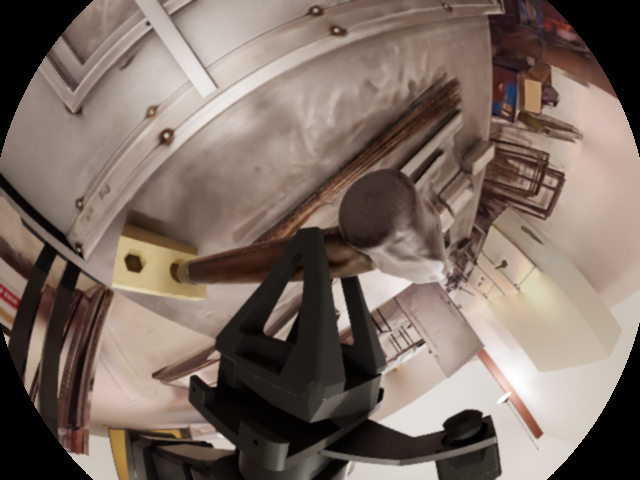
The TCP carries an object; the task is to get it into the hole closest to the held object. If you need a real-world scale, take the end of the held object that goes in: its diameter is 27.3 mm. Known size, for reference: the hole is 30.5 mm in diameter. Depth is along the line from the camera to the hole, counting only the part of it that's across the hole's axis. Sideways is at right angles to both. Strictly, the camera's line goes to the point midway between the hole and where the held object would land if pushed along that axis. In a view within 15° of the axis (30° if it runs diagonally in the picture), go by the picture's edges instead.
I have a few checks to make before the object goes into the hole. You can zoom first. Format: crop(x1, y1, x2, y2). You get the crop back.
crop(150, 220, 250, 320)
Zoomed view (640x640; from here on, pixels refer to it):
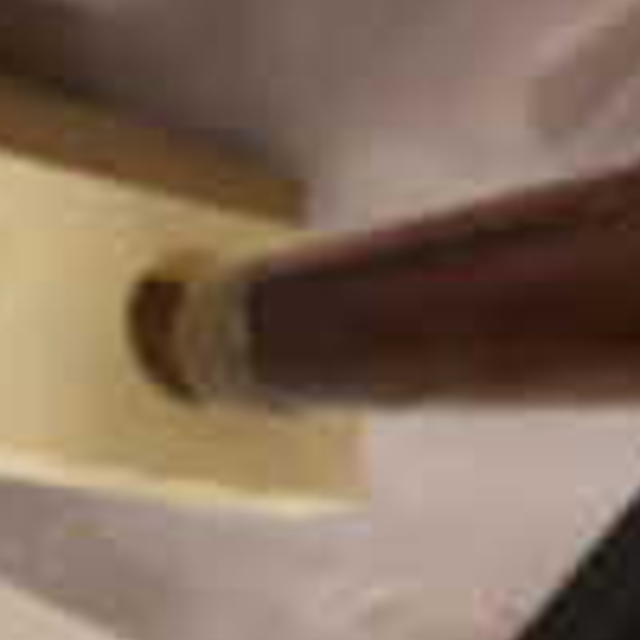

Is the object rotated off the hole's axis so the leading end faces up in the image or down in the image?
Up
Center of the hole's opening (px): (197, 325)
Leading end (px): (235, 340)
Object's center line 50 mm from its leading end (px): (354, 325)
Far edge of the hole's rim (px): (257, 293)
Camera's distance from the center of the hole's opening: 30.0 cm
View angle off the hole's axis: 22°
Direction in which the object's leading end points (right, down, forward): [-0.83, 0.16, 0.54]

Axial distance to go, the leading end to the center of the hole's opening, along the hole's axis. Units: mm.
Hard to tell at this size: probably 10 to 41 mm. A closer look would help.
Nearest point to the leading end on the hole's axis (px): (229, 307)
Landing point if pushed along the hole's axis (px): (202, 356)
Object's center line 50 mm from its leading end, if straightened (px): (345, 286)
